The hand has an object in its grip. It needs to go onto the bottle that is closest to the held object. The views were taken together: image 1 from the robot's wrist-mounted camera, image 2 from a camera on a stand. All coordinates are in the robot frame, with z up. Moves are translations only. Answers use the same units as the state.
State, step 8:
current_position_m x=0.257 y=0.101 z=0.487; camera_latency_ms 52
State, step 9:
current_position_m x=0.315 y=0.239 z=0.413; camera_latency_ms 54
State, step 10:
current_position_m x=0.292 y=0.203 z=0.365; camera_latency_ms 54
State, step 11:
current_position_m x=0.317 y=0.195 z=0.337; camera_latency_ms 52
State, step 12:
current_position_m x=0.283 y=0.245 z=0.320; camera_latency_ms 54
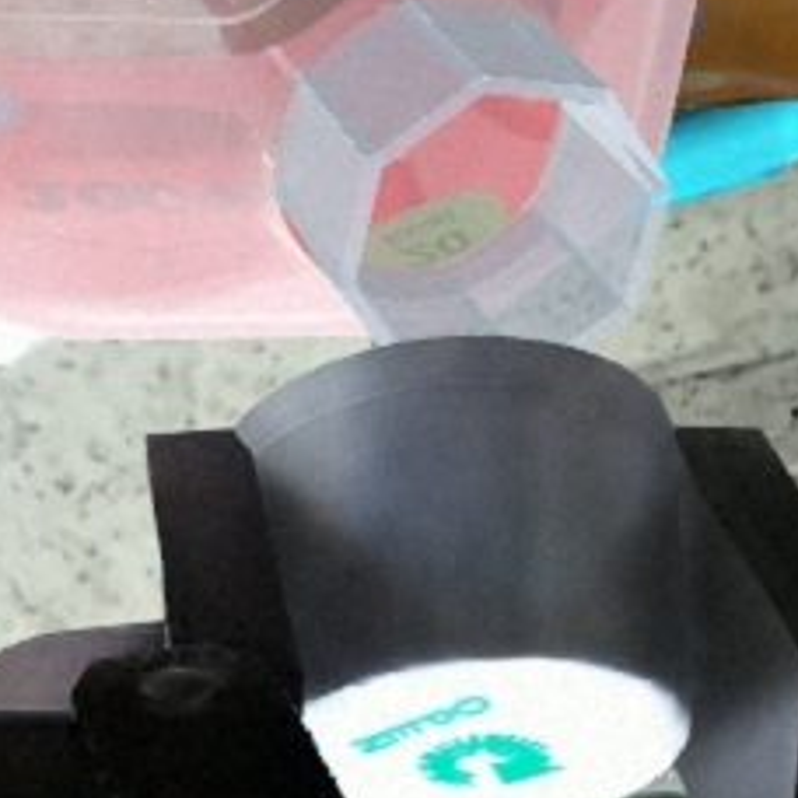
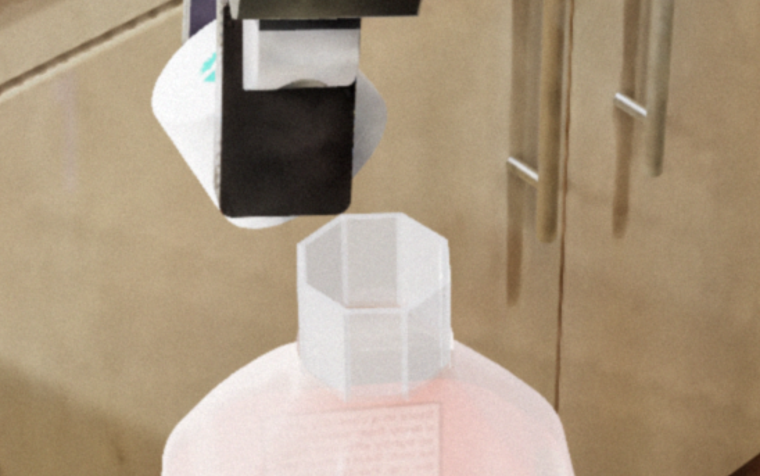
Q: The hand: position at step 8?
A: x=0.257 y=0.101 z=0.487

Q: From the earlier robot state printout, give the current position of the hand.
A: x=0.283 y=0.245 z=0.320
